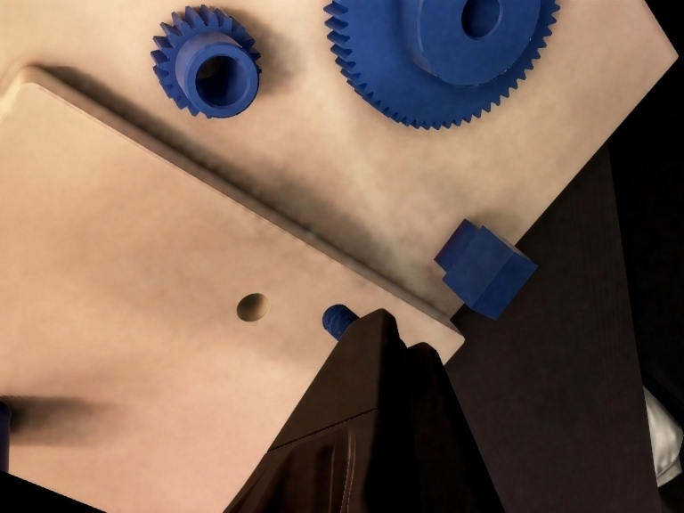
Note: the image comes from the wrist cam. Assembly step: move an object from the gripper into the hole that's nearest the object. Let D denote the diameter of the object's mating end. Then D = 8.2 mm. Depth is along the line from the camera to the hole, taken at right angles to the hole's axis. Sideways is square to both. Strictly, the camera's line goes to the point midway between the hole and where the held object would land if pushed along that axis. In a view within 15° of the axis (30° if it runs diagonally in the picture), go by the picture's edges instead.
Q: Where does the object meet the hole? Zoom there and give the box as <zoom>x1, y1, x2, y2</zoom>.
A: <zoom>180, 220, 410, 450</zoom>
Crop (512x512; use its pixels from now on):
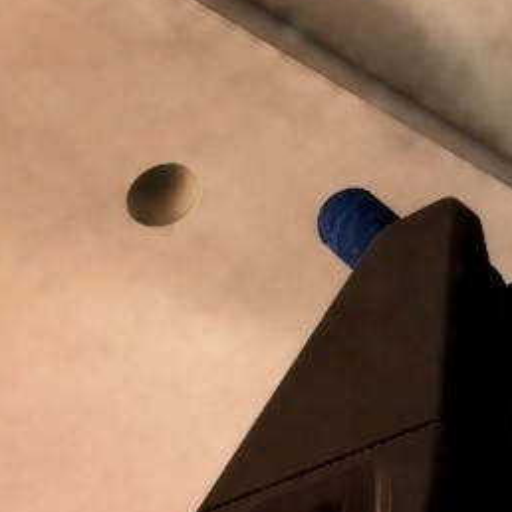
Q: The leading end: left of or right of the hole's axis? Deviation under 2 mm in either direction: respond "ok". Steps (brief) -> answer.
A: Leading end at [347, 217], hole at [164, 196]
Gap along the axis ≈ 11.3 mm
Pushed straight in, it lands at [313, 166]
Its miss has a component of 143.6 px right
Scale that way ≈ 8.21 px/mm
Offset = 143.6 / 8.21 = 17.5 mm
So: right
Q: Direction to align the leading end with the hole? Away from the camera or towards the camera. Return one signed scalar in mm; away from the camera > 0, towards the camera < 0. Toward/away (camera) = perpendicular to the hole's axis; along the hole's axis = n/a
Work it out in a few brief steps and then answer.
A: Leading end at [347, 217], hole at [164, 196]
Gap along the axis ≈ 11.3 mm
Pushed straight in, it lands at [313, 166]
Its miss has a component of 48.6 px away from the camera
Scale that way ≈ 6.31 px/mm
Offset = 48.6 / 6.31 = 7.7 mm
So: -7.7
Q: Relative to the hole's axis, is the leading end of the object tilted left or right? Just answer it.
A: left
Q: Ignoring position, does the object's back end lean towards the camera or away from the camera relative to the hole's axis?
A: towards
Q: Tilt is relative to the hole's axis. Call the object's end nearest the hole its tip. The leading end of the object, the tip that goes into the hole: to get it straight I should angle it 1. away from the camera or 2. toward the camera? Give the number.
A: 2
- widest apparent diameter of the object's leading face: 69 px
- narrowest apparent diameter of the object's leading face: 58 px
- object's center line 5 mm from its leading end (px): [364, 233]
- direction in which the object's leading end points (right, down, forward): [-0.41, -0.28, 0.87]
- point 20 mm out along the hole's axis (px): [215, 298]
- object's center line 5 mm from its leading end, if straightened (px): [363, 242]
